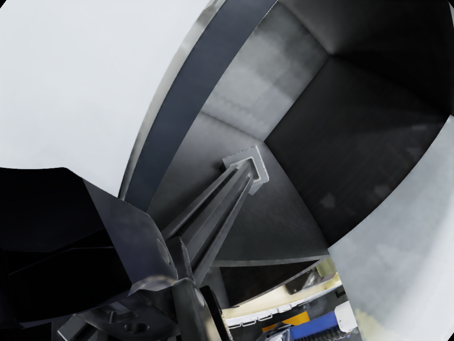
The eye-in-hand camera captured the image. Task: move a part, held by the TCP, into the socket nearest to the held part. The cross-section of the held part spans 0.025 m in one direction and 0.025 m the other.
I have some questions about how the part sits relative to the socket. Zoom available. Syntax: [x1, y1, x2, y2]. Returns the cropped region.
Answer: [190, 120, 290, 220]
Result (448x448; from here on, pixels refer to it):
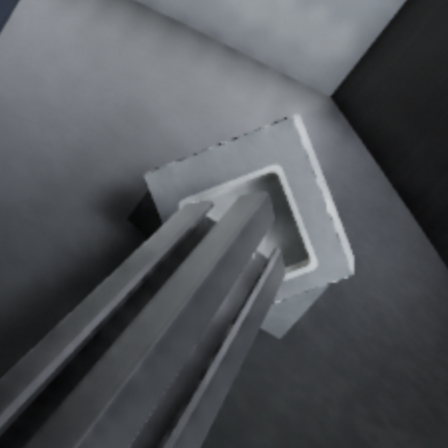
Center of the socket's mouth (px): (247, 234)
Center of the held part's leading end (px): (234, 241)
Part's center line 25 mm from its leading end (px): (212, 270)
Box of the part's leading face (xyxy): [181, 190, 286, 289]

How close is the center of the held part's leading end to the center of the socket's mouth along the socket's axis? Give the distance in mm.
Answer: Hard to tell when looking along the axis: probably 0 to 20 mm. A side view would help.
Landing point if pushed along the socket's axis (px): (241, 233)

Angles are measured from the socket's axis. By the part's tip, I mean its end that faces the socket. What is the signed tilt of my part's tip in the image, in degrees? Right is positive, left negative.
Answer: 4°

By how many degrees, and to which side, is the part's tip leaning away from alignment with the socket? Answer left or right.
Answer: 4 degrees, right

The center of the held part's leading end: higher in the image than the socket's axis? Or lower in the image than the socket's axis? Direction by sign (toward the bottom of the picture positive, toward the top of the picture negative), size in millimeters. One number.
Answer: -0.2

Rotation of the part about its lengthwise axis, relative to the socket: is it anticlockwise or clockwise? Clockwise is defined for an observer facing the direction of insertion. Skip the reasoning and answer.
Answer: Clockwise

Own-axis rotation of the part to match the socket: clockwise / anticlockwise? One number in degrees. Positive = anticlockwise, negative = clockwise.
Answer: 11

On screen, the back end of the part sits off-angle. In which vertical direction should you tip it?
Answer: Up
